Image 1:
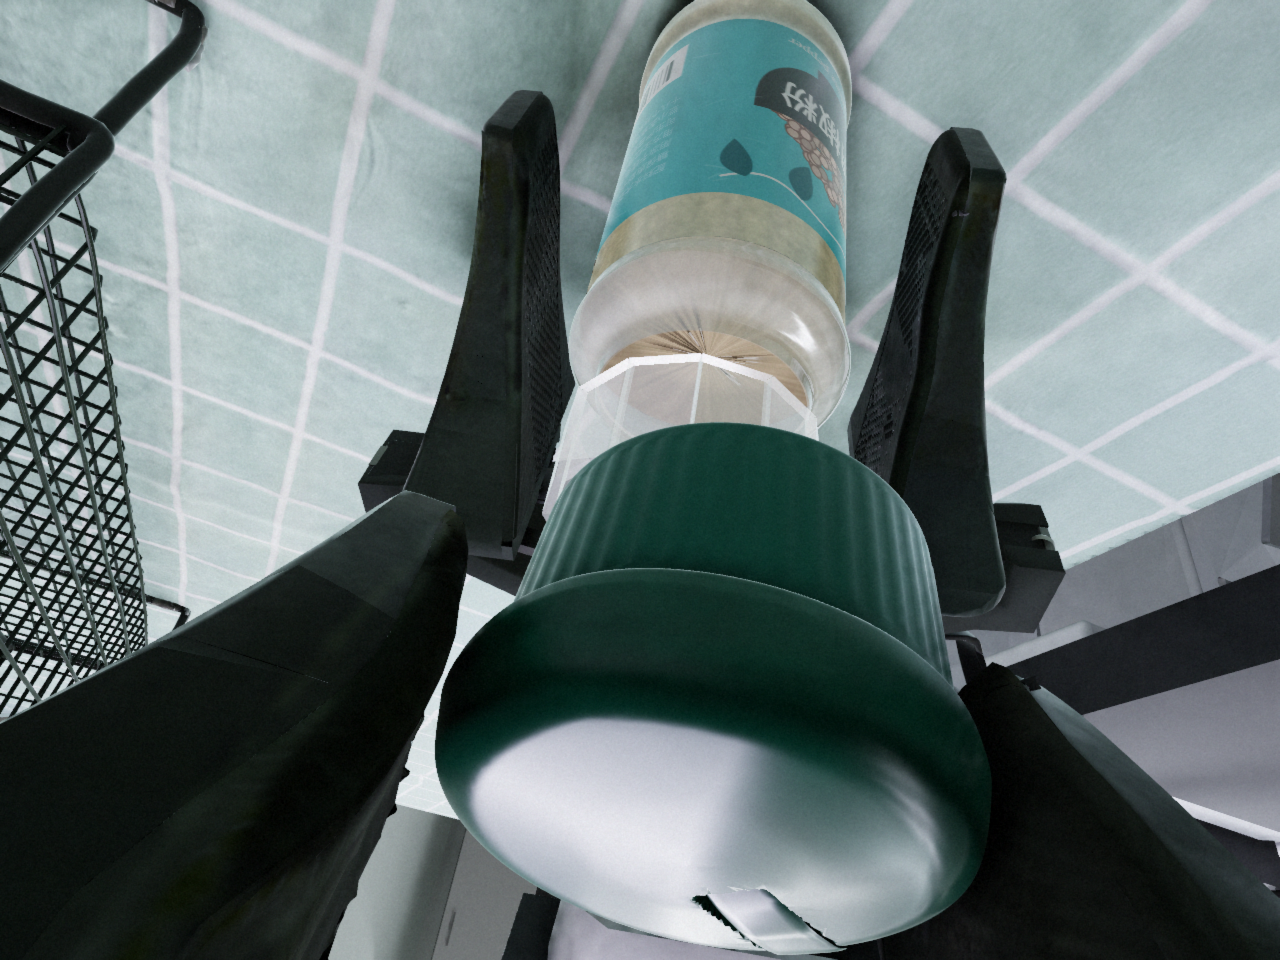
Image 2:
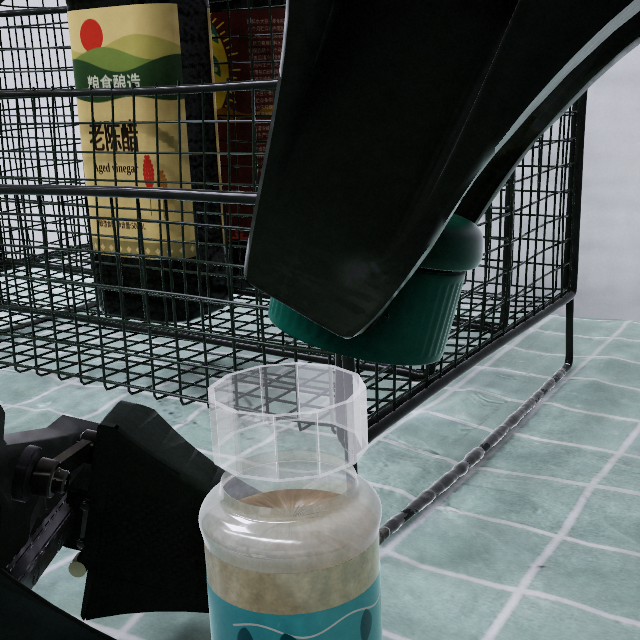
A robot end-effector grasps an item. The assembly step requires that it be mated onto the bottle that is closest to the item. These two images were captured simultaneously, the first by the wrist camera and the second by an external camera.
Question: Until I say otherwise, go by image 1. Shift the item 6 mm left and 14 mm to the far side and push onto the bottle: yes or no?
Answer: No. Swing the item's rear end 15 degrees to the far side, pivoting on its leading end. Then make that move, and slide it straight on.

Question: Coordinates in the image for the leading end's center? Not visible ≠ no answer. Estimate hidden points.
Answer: (730, 576)

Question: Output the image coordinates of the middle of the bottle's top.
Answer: (677, 533)

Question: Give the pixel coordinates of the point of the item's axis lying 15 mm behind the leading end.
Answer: (711, 724)

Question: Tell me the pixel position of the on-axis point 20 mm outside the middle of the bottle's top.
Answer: (651, 705)

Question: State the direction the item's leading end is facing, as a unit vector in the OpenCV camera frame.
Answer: [0.18, -0.62, 0.76]

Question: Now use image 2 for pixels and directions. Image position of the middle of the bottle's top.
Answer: (285, 386)

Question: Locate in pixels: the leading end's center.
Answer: (355, 333)

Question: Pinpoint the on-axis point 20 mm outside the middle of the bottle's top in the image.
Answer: (280, 287)

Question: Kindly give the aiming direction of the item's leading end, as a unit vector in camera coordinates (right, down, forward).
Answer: [-0.22, 0.94, 0.25]

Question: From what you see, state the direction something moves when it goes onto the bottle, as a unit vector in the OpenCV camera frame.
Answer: [0.04, 0.96, 0.26]

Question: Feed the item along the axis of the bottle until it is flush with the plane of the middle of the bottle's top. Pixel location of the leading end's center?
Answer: (357, 396)

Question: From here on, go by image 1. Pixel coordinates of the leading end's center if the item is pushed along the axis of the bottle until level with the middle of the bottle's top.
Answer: (741, 463)

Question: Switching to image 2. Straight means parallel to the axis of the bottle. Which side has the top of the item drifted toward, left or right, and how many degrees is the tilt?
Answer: Right, 15°

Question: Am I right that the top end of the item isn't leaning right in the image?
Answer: No
